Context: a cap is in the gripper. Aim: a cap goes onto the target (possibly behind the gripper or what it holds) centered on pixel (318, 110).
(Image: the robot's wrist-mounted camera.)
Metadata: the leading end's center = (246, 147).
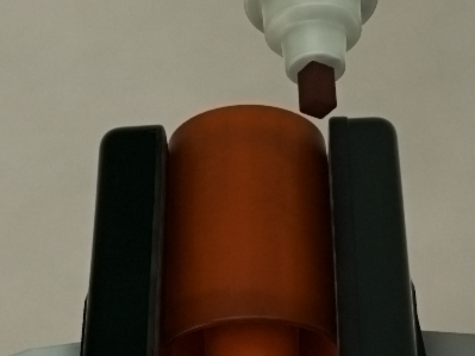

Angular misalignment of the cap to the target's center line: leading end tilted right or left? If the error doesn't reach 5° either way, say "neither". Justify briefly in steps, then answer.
Leading end at (246, 147)
20 mm back along its center line: (250, 306)
If it were straight, that would be at (250, 306)
The difference has a component of 0.4 px left
At about 9.44 px/mm, that's 0.4 / 9.44 = 0.0 mm
Its rear end leans asin(0.0 / 20) = 0° that way
Answer: neither

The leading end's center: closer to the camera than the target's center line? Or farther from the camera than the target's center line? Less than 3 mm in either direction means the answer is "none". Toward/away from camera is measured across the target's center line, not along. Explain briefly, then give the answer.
Leading end at (246, 147), target at (318, 110)
Gap along the axis ≈ 10.8 mm
Pushed straight on, it lands at (243, 71)
Its miss has a component of 42.8 px closer to the camera
Scale that way ≈ 4.69 px/mm
Offset = 42.8 / 4.69 = 9.1 mm
Answer: Closer
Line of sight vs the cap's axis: 58°
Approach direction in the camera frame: [0.01, -0.85, 0.53]
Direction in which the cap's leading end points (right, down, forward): [0.01, -0.85, 0.53]
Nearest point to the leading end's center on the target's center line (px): (323, 184)
